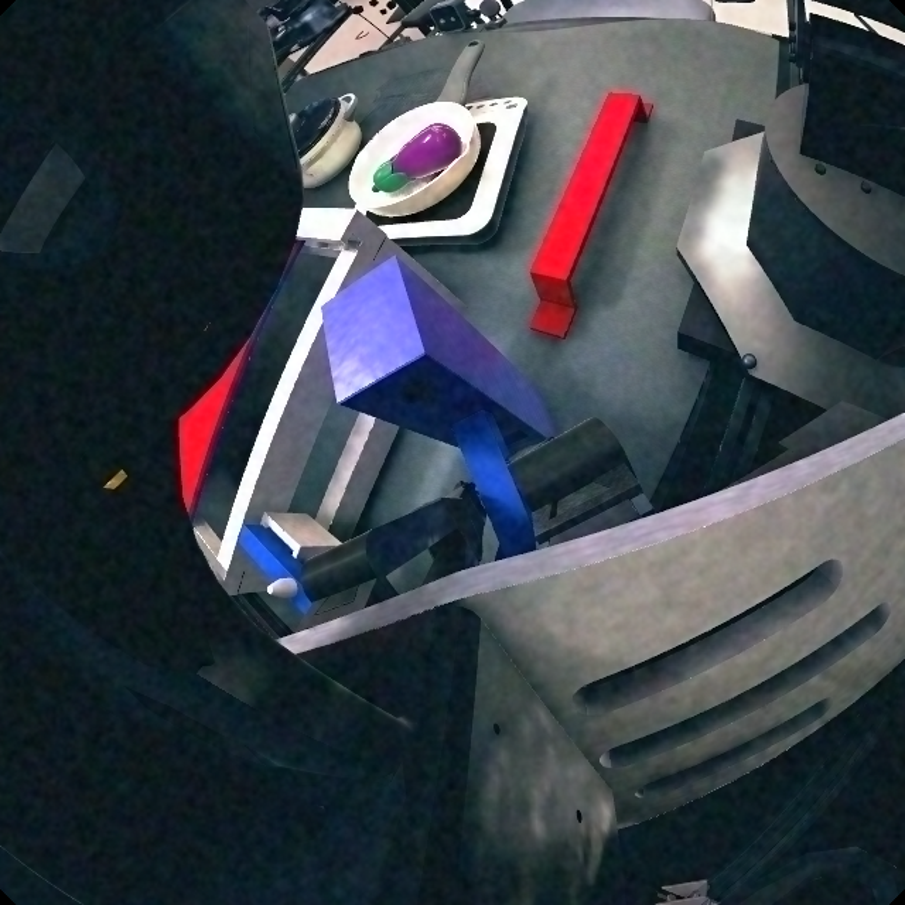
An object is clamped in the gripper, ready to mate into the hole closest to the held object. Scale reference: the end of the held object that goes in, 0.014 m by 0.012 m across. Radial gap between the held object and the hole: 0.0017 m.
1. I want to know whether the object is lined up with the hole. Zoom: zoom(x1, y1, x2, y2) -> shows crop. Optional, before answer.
zoom(430, 340, 620, 530)
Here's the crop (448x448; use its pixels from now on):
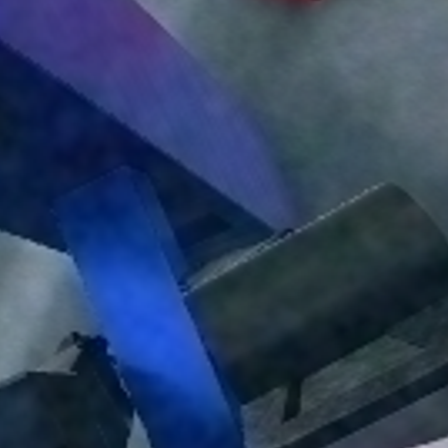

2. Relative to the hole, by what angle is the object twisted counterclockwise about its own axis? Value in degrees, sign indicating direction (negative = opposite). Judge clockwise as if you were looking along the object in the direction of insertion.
-3.1

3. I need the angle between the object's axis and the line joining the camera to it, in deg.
77.8

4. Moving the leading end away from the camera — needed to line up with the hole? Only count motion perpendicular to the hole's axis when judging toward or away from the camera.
Yes

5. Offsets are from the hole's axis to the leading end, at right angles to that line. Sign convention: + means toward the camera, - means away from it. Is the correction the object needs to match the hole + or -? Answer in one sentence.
The correction is -.

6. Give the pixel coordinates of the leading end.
(98, 186)

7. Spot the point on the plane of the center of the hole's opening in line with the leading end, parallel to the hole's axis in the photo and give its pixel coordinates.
(93, 170)

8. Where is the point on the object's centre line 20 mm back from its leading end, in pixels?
(146, 299)

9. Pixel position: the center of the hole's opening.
(101, 191)

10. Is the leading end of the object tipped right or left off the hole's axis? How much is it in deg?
5.0 degrees left

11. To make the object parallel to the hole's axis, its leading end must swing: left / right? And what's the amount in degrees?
5.0 degrees right

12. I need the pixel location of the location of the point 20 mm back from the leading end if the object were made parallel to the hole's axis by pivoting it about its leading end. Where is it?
(135, 299)

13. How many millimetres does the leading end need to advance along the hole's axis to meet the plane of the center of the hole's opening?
3 mm

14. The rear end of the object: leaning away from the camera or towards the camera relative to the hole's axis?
Away

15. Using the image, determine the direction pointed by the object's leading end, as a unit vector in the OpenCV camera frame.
[-0.38, -0.91, 0.16]

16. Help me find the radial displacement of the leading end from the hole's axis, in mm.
10
